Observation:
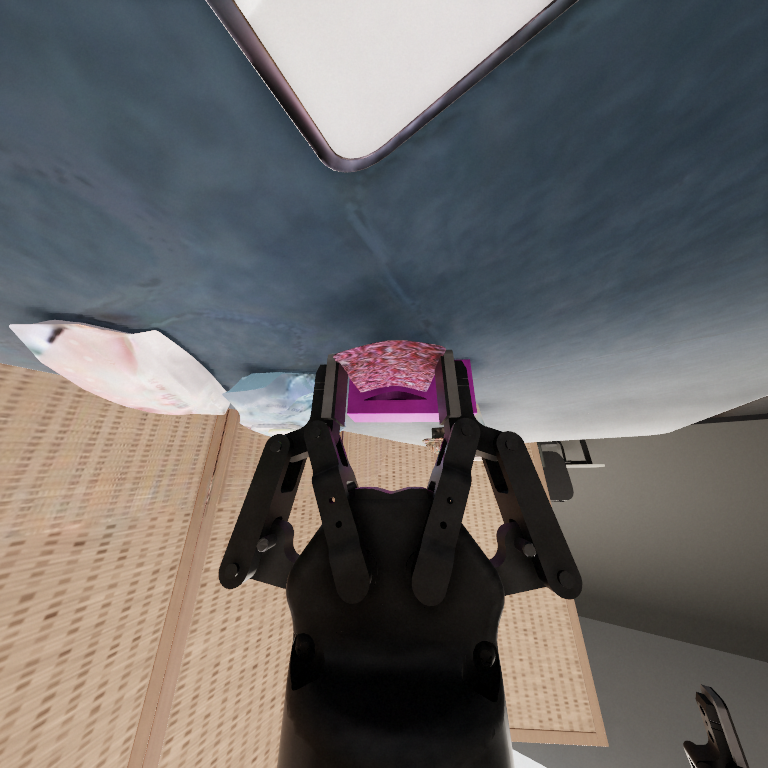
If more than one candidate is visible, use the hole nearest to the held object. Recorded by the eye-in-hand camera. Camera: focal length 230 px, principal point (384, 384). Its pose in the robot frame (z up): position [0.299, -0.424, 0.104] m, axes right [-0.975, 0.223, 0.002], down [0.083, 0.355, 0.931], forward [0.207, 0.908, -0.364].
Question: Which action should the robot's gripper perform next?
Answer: Swing the held object's tail end 6° farther from the camera, pivoting on its leading end. Then guide it straight in.
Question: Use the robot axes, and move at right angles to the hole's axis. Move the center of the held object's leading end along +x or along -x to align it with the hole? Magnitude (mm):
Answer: 0.4 mm -x
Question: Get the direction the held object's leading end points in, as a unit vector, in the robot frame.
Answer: [0.15, 0.98, -0.11]
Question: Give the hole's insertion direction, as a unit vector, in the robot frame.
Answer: [0.14, 0.99, 0.00]
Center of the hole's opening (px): (394, 395)
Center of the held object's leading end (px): (393, 389)
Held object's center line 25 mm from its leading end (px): (392, 381)
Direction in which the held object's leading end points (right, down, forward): [0.07, 0.26, 0.96]
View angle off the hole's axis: 19°
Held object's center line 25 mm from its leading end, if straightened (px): (392, 377)
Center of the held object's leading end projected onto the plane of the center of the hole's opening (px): (394, 395)
